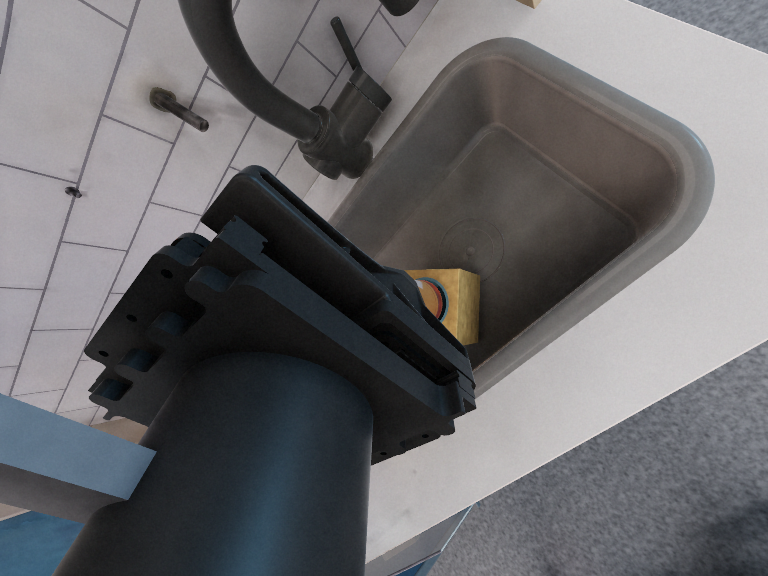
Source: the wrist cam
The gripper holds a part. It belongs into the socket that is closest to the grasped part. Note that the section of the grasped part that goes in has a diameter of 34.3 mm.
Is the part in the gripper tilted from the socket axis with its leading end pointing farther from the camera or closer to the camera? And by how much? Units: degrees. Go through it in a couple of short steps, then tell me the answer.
If it were straight, the part would be seen about 28° from end-on
It's seen about 24° from end-on
Its rear end leans 28 - 24 = 4° closer to the camera, so its leading end points farther from the camera
So: 4 degrees farther

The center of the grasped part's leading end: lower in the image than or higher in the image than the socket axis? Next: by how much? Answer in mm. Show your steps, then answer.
Leading end at (421, 303), socket at (423, 303)
Gap along the axis ≈ 4.5 mm
Pushed straight in, it lands at (423, 303)
Its miss has a component of 0.2 px up in the image
Scale that way ≈ 1.36 px/mm
Offset = 0.2 / 1.36 = 0.1 mm
So: 0.1 mm higher

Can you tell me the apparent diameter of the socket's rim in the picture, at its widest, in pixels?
48

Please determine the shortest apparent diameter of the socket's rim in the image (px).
43

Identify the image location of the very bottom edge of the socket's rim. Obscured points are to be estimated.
(421, 328)

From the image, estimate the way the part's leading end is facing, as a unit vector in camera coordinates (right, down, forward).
[0.50, -0.01, 0.86]

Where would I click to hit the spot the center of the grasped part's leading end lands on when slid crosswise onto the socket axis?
(420, 303)
